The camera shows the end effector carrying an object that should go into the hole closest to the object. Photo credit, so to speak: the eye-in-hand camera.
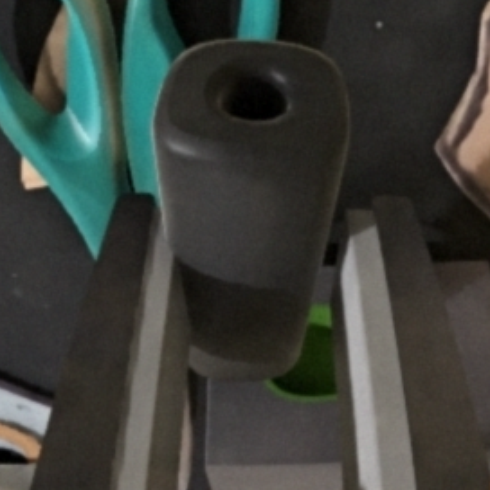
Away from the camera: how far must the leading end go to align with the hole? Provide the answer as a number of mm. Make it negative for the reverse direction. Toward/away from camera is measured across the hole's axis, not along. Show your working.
Leading end at (242, 331), hole at (319, 350)
Gap along the axis ≈ 16.9 mm
Pushed straight in, it lands at (245, 379)
Its miss has a component of 32.3 px towards the camera
Scale that way ≈ 4.89 px/mm
Offset = 32.3 / 4.89 = 6.6 mm
Answer: 6.6
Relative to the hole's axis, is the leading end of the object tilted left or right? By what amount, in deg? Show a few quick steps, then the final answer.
Leading end at (242, 331)
30 mm back along its center line: (250, 218)
If it were straight, that would be at (233, 197)
The difference has a component of 19.9 px right
At about 8.93 px/mm, that's 19.9 / 8.93 = 2.2 mm
Its rear end leans asin(2.2 / 30) = 4° that way, so its leading end points left
Answer: left, 4°
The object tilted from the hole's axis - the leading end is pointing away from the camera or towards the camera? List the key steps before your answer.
If it were straight, the object would be seen about 30° from end-on
It's seen about 25° from end-on
Its rear end leans 30 - 25 = 5° towards the camera, so its leading end points away from the camera
Answer: away
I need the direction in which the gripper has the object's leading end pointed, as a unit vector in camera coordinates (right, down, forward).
[-0.02, 0.57, 0.82]
